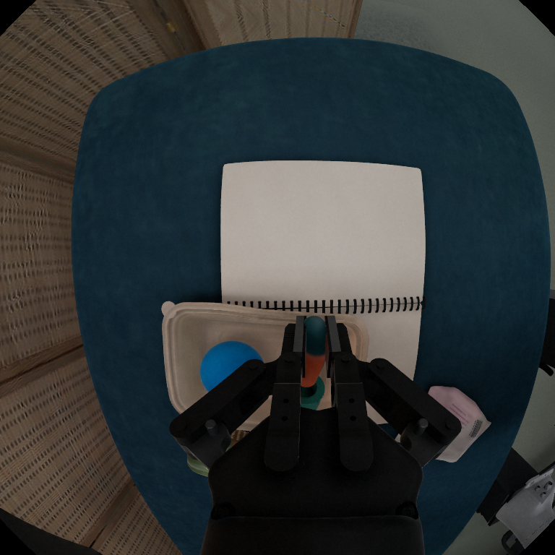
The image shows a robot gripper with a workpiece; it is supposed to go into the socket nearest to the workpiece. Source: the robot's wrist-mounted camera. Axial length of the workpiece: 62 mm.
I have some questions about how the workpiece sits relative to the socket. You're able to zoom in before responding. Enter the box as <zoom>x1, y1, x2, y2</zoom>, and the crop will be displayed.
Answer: <zoom>220, 300, 350, 430</zoom>
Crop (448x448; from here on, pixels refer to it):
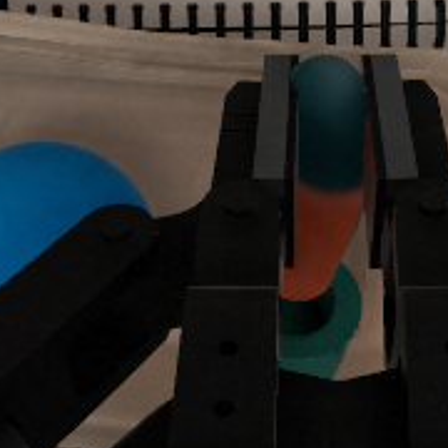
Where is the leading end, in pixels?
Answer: (292, 267)
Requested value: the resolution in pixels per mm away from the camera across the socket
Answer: 3.5
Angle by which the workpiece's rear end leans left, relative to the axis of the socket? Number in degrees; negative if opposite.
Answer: -1
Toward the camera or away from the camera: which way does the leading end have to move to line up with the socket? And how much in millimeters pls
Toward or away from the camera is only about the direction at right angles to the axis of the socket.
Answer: away, 1.7 mm
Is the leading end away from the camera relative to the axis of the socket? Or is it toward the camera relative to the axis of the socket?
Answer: toward
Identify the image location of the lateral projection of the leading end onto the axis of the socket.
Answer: (303, 263)
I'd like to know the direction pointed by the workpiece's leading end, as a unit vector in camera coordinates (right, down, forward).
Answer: [-0.10, 0.84, 0.53]
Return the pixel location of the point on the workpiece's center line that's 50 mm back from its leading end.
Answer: (338, 113)
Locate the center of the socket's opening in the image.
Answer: (293, 298)
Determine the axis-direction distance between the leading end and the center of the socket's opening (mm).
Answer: 16.0 mm
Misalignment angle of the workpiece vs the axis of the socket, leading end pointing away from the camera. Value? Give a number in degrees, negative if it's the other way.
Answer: -4
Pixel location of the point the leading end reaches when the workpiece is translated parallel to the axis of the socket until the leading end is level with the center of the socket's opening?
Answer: (282, 301)
